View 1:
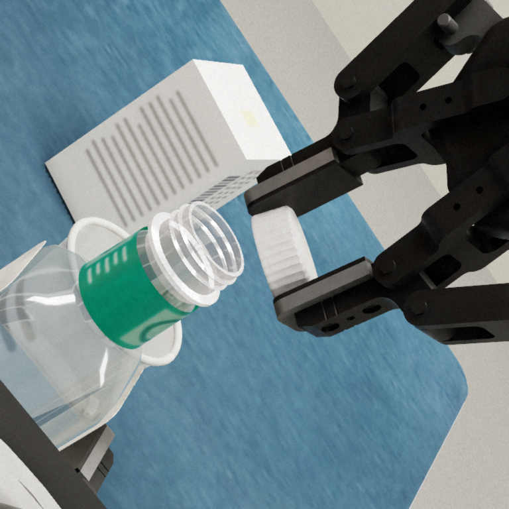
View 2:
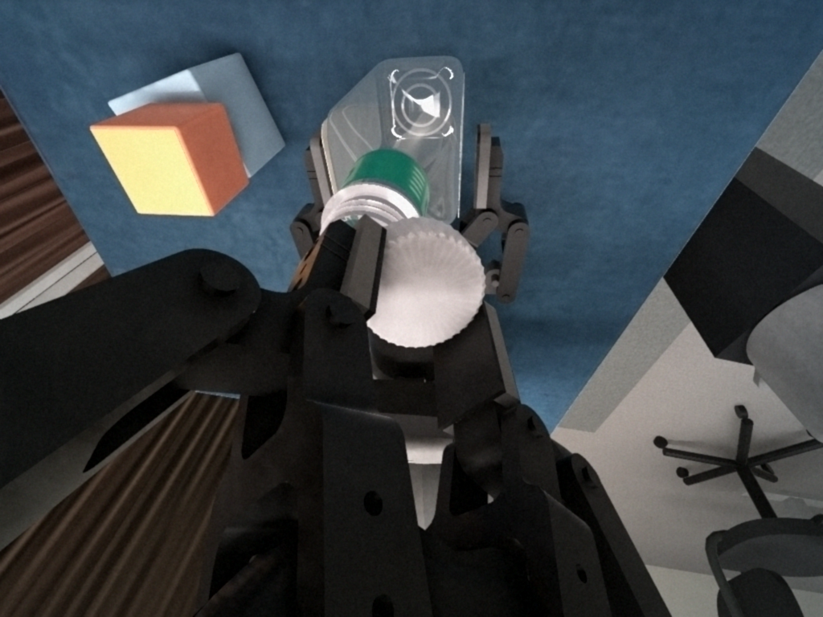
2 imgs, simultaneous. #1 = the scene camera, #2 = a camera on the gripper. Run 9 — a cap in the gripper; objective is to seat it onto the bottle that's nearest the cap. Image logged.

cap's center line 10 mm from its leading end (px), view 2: (421, 289)
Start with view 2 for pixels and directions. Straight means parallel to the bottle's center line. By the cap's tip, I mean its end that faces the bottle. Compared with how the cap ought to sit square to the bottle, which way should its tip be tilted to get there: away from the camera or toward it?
Toward it
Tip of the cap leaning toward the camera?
No
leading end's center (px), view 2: (415, 275)
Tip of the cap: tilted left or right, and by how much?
Left by 12°
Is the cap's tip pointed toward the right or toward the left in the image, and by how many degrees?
Toward the left, 12°
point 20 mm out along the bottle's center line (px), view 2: (349, 294)
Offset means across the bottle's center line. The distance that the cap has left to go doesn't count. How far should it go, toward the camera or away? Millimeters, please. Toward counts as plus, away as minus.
-5.6 mm
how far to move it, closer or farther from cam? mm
farther, 5.6 mm
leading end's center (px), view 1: (268, 266)
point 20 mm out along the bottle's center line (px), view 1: (261, 209)
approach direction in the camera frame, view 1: [-0.78, 0.49, 0.39]
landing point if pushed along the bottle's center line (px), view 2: (418, 257)
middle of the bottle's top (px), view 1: (216, 238)
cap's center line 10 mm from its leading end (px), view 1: (295, 257)
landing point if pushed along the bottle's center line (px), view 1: (247, 279)
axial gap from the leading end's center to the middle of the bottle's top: 9.4 mm
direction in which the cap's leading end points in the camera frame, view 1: [-0.94, 0.31, 0.12]
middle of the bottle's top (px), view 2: (363, 256)
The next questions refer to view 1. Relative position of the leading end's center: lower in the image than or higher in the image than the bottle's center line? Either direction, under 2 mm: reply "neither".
lower
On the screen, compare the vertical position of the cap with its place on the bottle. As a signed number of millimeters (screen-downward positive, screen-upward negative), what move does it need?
-17.8 mm
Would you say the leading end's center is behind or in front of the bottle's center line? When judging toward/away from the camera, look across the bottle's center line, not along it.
behind
